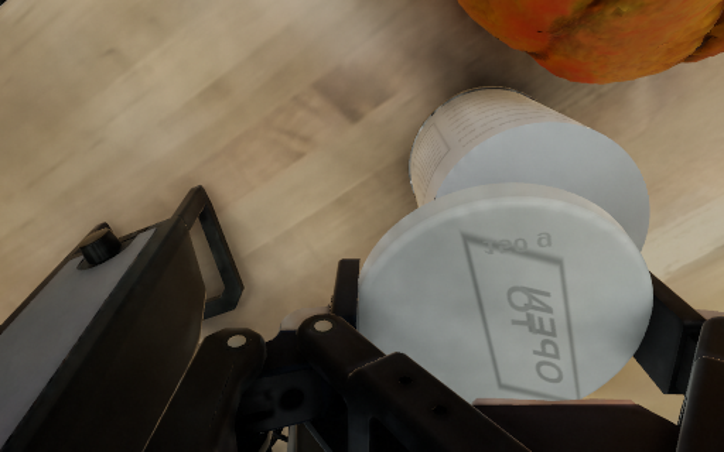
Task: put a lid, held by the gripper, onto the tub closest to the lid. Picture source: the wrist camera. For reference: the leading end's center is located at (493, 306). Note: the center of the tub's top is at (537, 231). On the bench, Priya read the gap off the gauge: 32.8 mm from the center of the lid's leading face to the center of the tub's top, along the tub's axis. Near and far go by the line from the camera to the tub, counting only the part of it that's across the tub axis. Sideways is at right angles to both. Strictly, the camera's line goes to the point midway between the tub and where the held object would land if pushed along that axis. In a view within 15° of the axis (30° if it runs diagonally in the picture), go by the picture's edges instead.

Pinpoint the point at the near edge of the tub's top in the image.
(486, 139)

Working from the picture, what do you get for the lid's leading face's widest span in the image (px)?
289 px

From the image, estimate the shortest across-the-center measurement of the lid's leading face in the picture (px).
216 px

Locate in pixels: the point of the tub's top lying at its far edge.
(581, 311)

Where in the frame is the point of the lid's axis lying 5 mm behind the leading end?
(497, 318)

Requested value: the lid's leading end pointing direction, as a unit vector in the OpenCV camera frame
[0.03, -0.51, 0.86]

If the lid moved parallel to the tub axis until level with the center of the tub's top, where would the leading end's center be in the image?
(473, 257)

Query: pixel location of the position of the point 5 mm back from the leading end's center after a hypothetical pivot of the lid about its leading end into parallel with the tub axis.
(497, 316)

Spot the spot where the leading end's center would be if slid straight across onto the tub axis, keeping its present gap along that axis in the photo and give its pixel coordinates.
(572, 276)

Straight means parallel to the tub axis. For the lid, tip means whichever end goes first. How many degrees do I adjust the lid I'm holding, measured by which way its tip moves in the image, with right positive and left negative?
-5°

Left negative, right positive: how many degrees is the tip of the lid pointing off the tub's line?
5°

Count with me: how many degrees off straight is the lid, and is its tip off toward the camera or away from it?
8 degrees, toward the camera.
